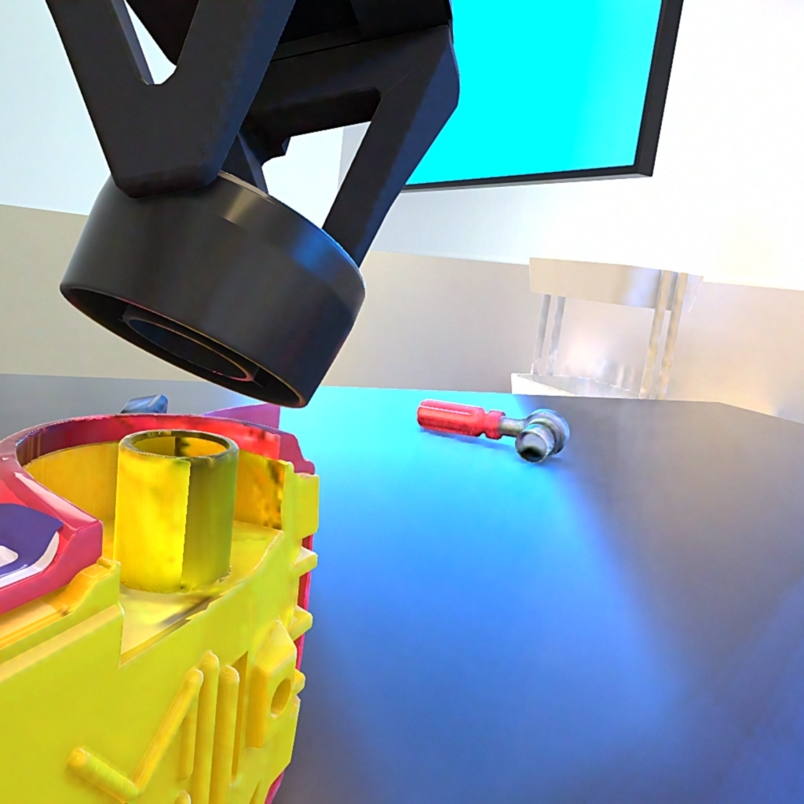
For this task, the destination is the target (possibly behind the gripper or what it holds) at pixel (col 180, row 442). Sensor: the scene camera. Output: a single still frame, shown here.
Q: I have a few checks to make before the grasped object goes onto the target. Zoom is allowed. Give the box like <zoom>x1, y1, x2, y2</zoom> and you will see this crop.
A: <zoom>0, 140, 350, 490</zoom>
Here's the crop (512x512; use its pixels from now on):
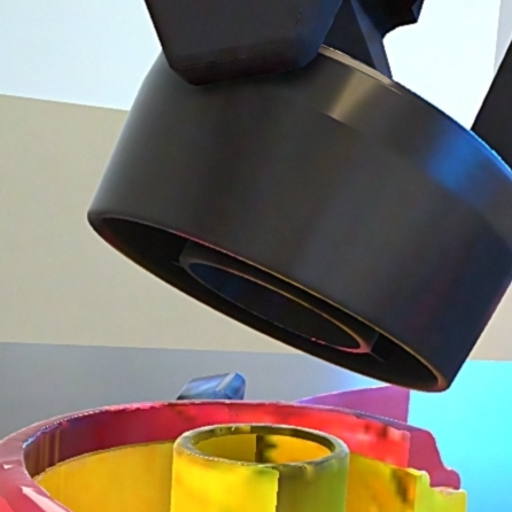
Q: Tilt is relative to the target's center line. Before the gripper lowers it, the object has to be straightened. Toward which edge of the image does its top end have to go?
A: Left
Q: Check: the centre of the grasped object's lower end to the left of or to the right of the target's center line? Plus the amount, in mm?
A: 0.2 mm right
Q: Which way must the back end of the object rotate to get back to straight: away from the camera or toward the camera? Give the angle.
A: Toward the camera, 18°
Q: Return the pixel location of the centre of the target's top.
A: [264, 443]
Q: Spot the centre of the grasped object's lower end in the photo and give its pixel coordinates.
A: [274, 311]
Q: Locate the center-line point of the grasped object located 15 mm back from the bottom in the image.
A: [330, 200]
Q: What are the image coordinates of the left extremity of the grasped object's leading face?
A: [86, 224]
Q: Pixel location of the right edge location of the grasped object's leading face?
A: [447, 392]
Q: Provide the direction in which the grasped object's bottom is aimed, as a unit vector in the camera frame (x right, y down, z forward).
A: [-0.38, 0.90, -0.22]
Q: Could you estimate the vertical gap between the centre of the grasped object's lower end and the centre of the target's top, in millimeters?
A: 16.0
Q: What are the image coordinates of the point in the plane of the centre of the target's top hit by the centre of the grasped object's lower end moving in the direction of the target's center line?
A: [265, 445]
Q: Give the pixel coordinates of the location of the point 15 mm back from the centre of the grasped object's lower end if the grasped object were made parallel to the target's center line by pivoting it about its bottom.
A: [282, 181]
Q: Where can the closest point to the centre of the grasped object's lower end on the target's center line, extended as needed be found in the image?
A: [272, 310]
